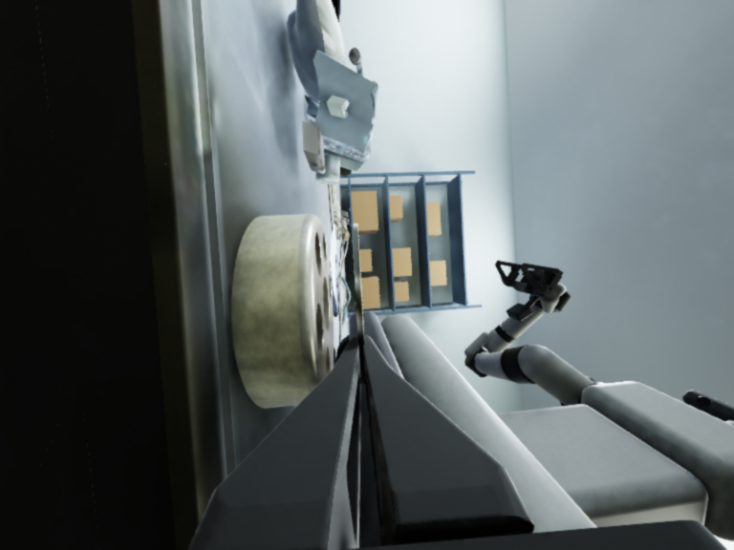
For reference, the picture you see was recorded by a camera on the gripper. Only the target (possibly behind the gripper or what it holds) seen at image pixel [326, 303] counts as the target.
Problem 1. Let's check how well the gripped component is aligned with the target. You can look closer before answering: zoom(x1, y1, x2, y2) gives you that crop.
zoom(140, 70, 540, 470)
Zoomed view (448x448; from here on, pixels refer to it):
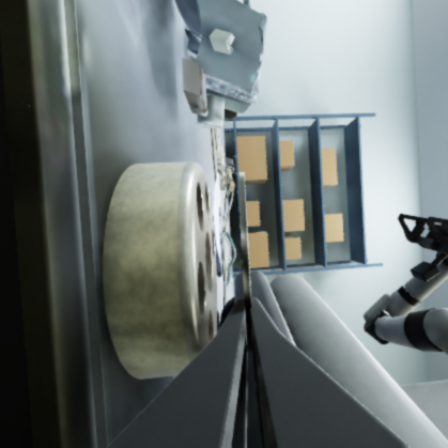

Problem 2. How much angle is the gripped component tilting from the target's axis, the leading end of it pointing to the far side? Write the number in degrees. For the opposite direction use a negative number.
+3

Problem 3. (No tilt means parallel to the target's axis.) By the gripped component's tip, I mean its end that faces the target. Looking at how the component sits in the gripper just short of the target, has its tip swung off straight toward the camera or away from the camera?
Its tip has swung 3° away from the camera.

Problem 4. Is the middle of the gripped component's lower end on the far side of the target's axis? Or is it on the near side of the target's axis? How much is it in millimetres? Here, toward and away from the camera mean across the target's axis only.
Unclear from this view: probably between 6.0 mm to the near side and 18.0 mm to the far side. I'd look again from closer, or from another side.
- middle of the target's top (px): (209, 261)
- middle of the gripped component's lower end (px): (244, 259)
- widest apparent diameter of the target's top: 202 px
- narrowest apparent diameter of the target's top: 22 px
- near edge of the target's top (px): (194, 262)
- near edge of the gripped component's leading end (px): (242, 259)
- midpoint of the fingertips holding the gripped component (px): (248, 310)
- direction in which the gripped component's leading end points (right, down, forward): [-1.00, 0.06, -0.03]
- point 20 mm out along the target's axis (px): (246, 258)
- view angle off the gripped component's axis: 89°
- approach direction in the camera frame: [-0.99, 0.06, -0.08]
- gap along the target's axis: 18.8 mm
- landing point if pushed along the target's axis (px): (209, 261)
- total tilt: 3°
